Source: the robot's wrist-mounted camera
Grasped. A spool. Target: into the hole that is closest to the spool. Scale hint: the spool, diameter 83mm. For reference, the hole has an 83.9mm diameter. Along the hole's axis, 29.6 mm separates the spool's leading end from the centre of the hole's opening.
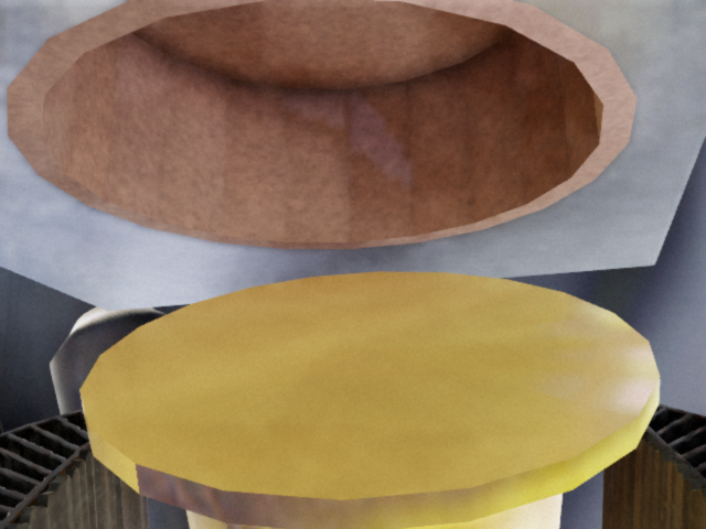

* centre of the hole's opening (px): x=325, y=159
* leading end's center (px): x=366, y=348
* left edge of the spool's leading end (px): x=91, y=364
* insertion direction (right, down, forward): [-0.02, -0.96, 0.29]
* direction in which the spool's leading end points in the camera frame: [-0.06, -0.96, -0.27]
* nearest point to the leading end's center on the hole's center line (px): x=327, y=343
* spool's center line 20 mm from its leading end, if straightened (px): x=369, y=483
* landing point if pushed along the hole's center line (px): x=361, y=169
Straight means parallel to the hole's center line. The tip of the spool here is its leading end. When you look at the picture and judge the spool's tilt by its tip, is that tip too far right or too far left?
The tip is too far left.
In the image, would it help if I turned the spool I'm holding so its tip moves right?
Yes
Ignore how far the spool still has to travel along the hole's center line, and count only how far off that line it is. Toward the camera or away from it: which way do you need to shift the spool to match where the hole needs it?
Toward
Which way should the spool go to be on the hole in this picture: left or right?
left
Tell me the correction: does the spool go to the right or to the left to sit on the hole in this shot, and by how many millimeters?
To the left, 5.9 millimeters
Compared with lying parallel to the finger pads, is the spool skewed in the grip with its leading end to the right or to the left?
left
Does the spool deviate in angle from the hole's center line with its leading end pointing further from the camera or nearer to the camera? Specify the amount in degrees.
32 deg nearer
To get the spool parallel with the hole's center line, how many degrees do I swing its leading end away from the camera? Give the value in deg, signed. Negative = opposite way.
32
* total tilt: 32 deg
